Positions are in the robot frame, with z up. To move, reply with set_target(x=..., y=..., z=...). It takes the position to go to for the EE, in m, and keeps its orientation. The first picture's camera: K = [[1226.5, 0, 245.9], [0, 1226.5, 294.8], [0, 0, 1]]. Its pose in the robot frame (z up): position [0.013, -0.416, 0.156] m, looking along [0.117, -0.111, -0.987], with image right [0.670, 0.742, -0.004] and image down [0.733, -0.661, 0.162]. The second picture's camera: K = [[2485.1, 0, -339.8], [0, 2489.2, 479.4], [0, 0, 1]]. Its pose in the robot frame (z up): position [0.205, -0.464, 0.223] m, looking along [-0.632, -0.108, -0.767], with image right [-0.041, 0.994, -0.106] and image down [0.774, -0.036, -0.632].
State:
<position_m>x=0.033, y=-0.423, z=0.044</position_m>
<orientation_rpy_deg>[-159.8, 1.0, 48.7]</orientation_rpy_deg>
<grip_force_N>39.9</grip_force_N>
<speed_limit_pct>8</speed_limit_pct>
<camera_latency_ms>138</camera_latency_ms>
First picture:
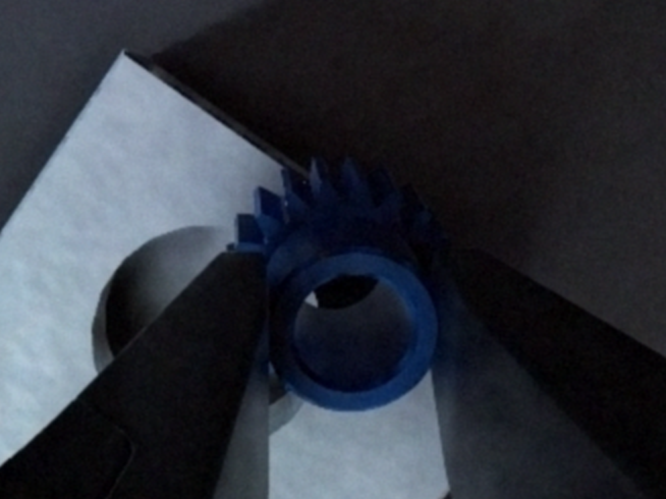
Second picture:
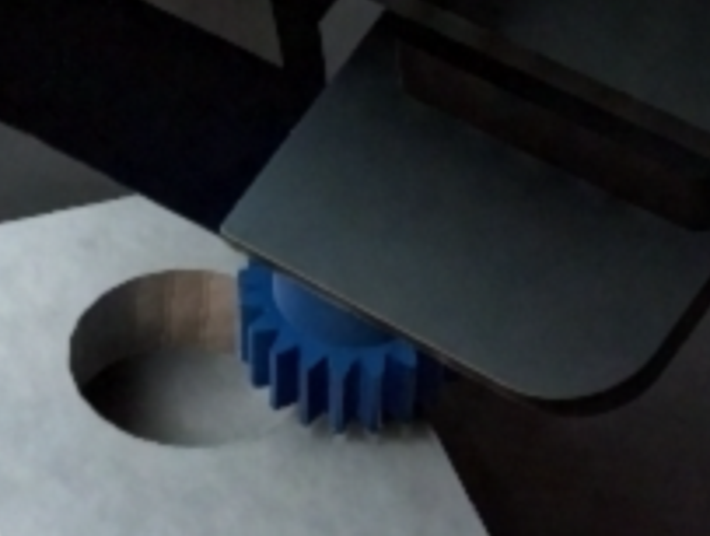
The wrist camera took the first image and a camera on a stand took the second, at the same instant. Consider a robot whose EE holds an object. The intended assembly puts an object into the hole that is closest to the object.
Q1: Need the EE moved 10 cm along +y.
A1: set_target(x=0.033, y=-0.323, z=0.044)
